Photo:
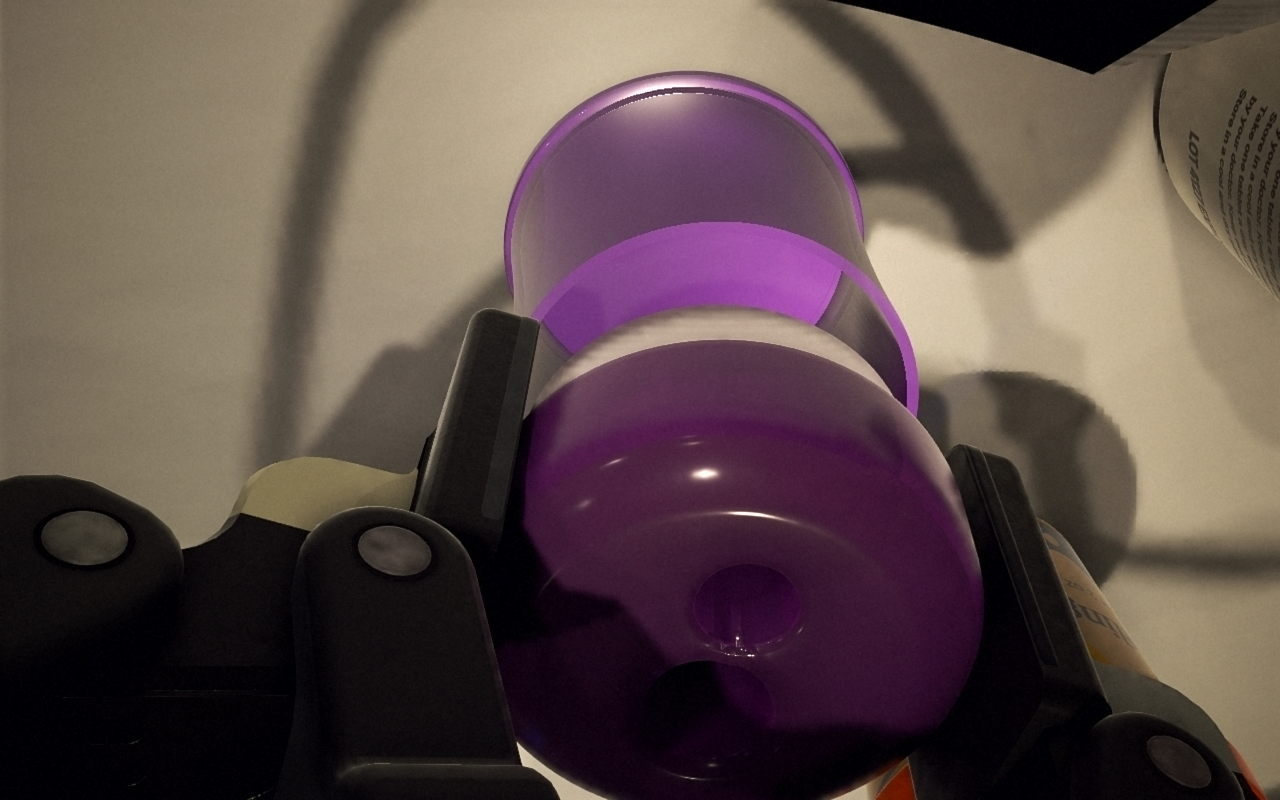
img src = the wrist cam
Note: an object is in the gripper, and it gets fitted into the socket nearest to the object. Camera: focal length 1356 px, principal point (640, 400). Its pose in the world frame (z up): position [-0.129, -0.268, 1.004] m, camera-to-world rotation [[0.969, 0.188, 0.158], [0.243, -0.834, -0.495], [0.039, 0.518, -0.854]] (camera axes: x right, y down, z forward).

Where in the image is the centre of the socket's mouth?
(710, 414)

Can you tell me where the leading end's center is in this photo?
(713, 478)

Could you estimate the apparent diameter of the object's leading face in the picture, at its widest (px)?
394

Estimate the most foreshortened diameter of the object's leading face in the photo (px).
323

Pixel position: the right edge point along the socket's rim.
(907, 384)

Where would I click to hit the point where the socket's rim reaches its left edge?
(515, 444)

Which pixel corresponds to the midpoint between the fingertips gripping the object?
(715, 453)

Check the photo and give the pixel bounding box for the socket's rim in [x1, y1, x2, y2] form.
[512, 233, 907, 570]

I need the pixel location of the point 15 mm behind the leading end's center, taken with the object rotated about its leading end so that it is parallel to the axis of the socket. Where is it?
(727, 571)

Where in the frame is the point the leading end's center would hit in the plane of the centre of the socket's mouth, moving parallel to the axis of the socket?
(708, 444)

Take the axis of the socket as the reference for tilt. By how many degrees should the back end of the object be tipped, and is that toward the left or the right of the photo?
3°, toward the right.

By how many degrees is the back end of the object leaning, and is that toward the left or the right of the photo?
3°, toward the left.

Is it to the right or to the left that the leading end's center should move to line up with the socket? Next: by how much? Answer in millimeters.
1 mm right

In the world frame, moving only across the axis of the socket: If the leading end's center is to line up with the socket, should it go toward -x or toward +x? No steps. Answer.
-x

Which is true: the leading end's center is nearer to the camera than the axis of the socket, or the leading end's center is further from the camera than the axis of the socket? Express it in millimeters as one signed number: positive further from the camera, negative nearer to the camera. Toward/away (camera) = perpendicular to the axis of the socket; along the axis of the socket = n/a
+4

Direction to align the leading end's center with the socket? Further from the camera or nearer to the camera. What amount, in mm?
4 mm nearer

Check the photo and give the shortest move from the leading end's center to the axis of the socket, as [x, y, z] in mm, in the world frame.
[-0.8, 3.6, 0.0]

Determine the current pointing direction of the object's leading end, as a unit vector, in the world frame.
[0.06, 0.02, -1.00]

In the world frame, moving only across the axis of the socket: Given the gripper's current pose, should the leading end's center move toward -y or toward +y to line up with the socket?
+y

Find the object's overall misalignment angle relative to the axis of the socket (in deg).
3
